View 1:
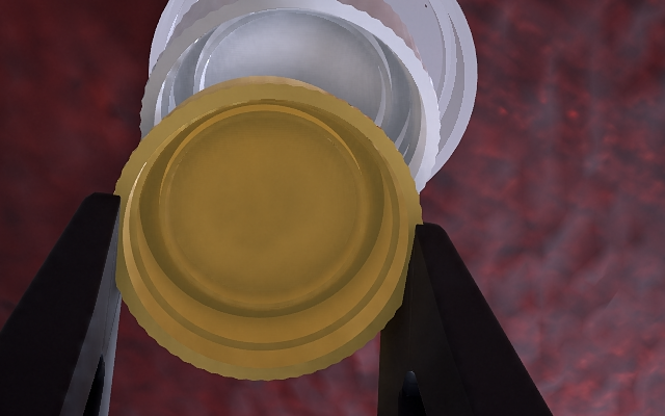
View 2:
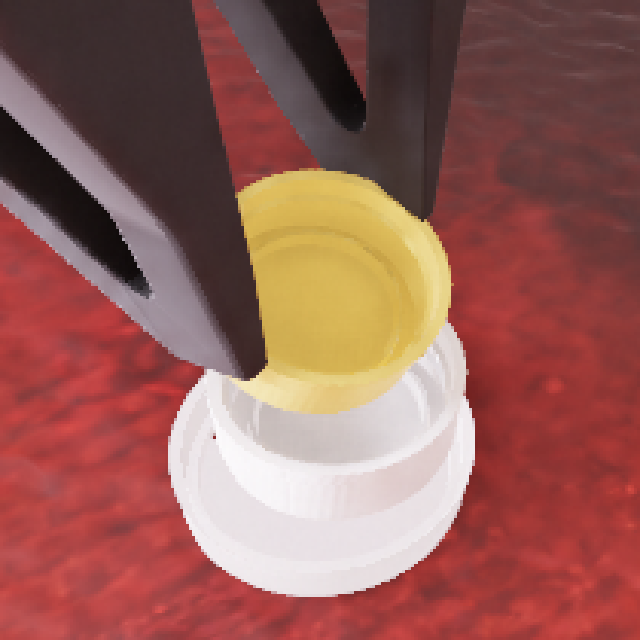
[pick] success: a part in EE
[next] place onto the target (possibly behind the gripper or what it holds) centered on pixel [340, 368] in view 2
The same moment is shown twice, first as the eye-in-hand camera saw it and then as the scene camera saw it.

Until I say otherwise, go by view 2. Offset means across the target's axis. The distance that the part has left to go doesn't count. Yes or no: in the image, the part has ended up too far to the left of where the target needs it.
Yes
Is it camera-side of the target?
No.
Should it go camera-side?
Yes.
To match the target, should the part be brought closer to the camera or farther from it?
Closer
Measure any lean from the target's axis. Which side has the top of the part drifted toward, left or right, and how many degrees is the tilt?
Right, 11°
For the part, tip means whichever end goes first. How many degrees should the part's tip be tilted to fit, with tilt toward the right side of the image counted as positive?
11°
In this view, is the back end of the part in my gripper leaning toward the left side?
No
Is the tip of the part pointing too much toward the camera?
No
